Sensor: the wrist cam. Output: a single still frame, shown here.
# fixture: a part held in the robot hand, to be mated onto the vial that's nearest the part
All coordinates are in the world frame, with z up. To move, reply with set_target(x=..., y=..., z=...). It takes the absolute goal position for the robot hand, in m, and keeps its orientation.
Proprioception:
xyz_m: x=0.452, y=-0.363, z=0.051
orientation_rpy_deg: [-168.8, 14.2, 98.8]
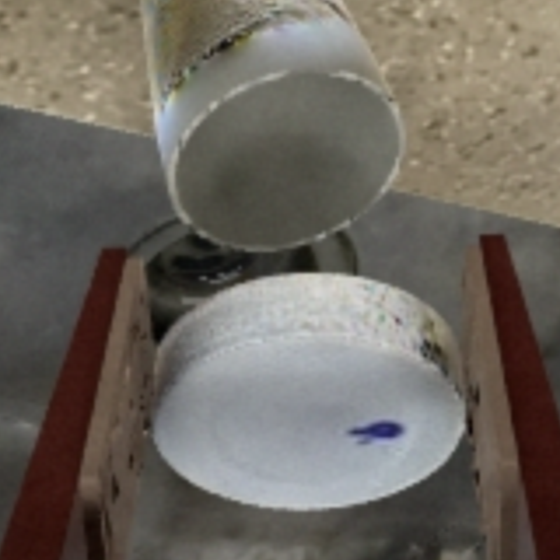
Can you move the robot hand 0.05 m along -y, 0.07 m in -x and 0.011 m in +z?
set_target(x=0.382, y=-0.413, z=0.062)
